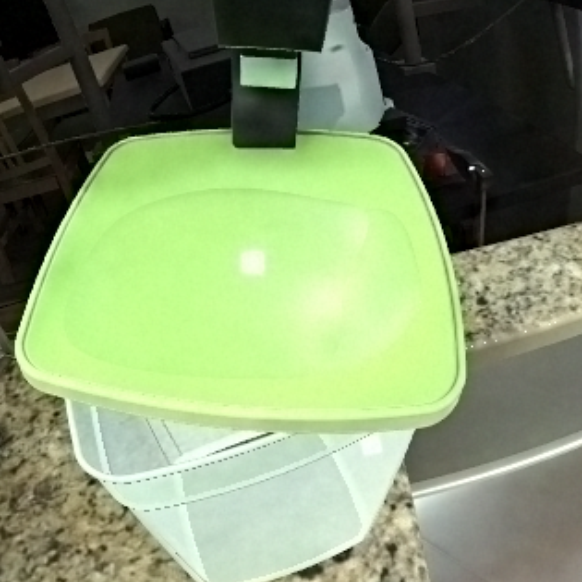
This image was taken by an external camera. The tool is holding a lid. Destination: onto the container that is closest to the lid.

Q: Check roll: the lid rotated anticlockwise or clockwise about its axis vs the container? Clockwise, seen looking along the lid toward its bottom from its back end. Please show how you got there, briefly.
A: Across its bottom, its midline runs from (63, 241) to (441, 254)
Matched to the container, that would run from (53, 300) to (408, 199)
So it's rolled about 25° clockwise
Answer: clockwise
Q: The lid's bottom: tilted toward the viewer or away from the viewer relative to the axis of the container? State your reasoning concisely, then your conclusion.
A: Bottom at (249, 246)
10 mm back along its center line: (248, 217)
If it were straight, that would be at (242, 214)
The difference has a component of 3.4 px toward the viewer
At about 1.91 px/mm, that's 3.4 / 1.91 = 1.8 mm
Its back end leans asin(1.8 / 10) = 10° that way, so its bottom points away from the viewer
Answer: away
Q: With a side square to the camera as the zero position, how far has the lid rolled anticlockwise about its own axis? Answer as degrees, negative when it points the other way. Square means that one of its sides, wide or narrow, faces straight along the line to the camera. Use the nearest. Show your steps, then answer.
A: Across its bottom, its midline runs from (63, 241) to (441, 254)
Square to the camera, that would run from (59, 249) to (438, 245)
So it's rolled about 4° clockwise
Answer: -4
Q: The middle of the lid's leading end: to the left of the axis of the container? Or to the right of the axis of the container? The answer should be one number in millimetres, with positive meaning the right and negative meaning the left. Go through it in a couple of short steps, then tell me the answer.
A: Bottom at (249, 246), container at (228, 295)
Gap along the axis ≈ 16.0 mm
Pushed straight on, it lands at (258, 291)
Its miss has a component of 29.9 px to the right
Scale that way ≈ 3.37 px/mm
Offset = 29.9 / 3.37 = 8.9 mm
Answer: +8.9
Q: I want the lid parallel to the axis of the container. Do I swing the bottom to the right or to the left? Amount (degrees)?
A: right, 8°
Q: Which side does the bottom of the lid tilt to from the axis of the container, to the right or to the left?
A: left
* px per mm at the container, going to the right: 3.4
